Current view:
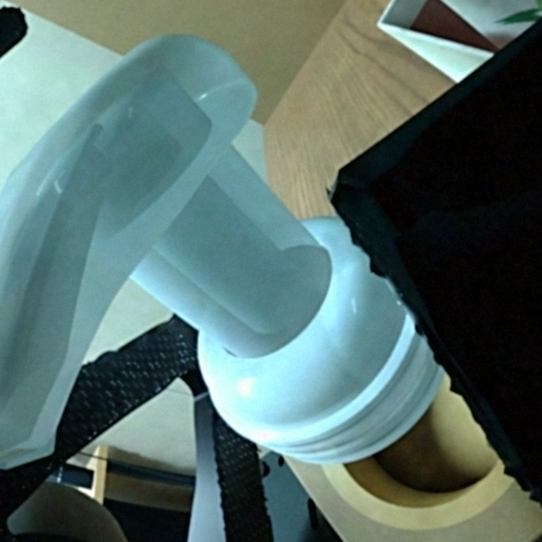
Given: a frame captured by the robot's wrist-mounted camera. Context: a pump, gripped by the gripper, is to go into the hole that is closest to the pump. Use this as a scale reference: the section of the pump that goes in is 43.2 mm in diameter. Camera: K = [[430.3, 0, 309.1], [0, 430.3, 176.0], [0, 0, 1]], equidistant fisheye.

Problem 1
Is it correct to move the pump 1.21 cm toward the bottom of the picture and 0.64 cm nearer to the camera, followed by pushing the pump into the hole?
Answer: Not yet. Tilt the pump's back end 17° toward the bottom of the picture and 7° nearer to the camera, pivoting on its leading end. Then make that move, and slide it straight in.
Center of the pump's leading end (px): (342, 354)
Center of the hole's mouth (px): (415, 418)
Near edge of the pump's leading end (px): (451, 354)
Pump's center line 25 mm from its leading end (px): (258, 283)
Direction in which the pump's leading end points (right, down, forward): [0.55, 0.68, 0.49]
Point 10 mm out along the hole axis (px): (400, 419)

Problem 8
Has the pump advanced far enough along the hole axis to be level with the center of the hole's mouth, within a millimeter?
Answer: No
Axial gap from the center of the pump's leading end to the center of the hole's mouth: 2.79 cm
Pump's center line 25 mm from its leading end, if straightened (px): (258, 330)
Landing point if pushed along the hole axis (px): (396, 367)
